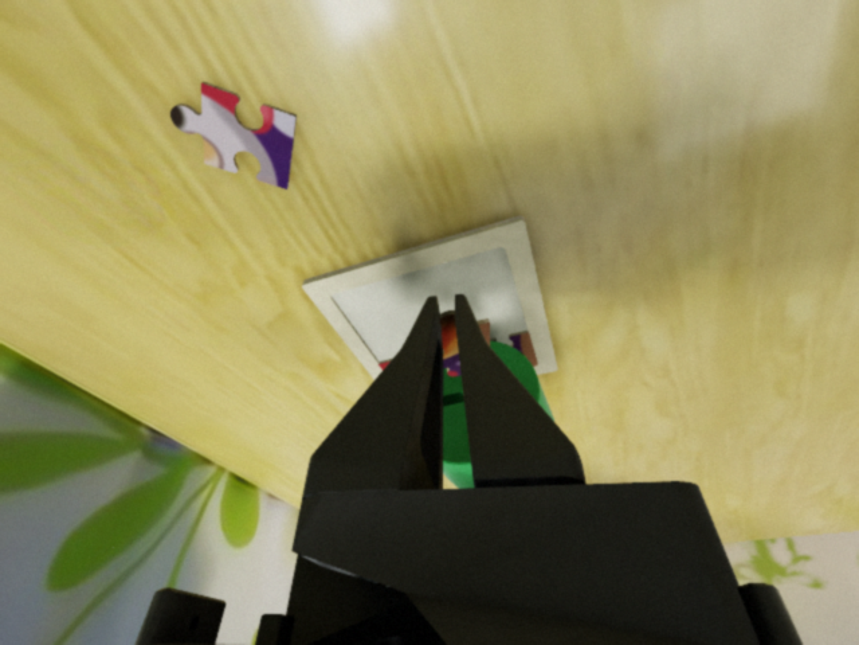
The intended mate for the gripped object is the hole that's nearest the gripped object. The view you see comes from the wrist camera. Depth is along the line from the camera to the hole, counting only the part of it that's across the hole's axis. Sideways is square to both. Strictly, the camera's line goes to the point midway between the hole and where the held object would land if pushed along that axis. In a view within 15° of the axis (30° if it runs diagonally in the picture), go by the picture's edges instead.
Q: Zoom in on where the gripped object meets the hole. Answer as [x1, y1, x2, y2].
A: [360, 250, 570, 460]
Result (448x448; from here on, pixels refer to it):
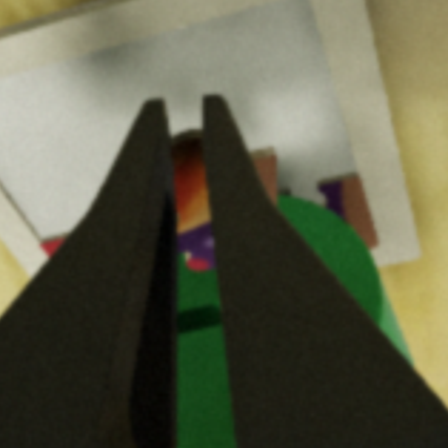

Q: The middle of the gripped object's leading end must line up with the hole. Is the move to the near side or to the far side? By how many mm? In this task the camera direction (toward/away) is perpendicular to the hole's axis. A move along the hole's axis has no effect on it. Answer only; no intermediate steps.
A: 4.3 mm to the near side

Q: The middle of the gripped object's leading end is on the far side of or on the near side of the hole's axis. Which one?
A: Far side

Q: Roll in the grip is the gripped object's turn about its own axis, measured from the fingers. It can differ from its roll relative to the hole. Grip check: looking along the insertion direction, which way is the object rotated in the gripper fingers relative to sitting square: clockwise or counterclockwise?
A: Counterclockwise

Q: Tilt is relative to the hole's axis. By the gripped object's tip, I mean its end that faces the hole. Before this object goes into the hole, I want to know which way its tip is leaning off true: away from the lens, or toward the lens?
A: Away from the lens

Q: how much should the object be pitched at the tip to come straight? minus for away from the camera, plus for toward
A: +16°

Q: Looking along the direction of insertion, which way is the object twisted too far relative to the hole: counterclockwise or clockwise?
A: counterclockwise

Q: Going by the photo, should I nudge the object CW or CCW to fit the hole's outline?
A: Nudge it 8° CW.

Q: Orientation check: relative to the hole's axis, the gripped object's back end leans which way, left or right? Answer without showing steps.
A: Right

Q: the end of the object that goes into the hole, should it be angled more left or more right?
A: right

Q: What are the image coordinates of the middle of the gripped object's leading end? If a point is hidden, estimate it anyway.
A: (209, 265)

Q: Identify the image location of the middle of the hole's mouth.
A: (230, 311)

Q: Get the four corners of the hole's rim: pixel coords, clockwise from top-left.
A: (160, 315), (302, 283), (305, 306), (160, 338)

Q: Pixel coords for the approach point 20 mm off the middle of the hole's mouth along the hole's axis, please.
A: (198, 260)

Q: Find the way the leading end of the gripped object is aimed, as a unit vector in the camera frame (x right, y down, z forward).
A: [0.13, 0.54, 0.83]

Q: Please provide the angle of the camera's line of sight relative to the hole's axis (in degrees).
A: 37

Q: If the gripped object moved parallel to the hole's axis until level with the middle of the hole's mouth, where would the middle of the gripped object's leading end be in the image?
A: (227, 294)

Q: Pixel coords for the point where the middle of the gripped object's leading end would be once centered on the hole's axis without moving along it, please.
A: (212, 282)

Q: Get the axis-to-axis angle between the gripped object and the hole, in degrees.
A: 19
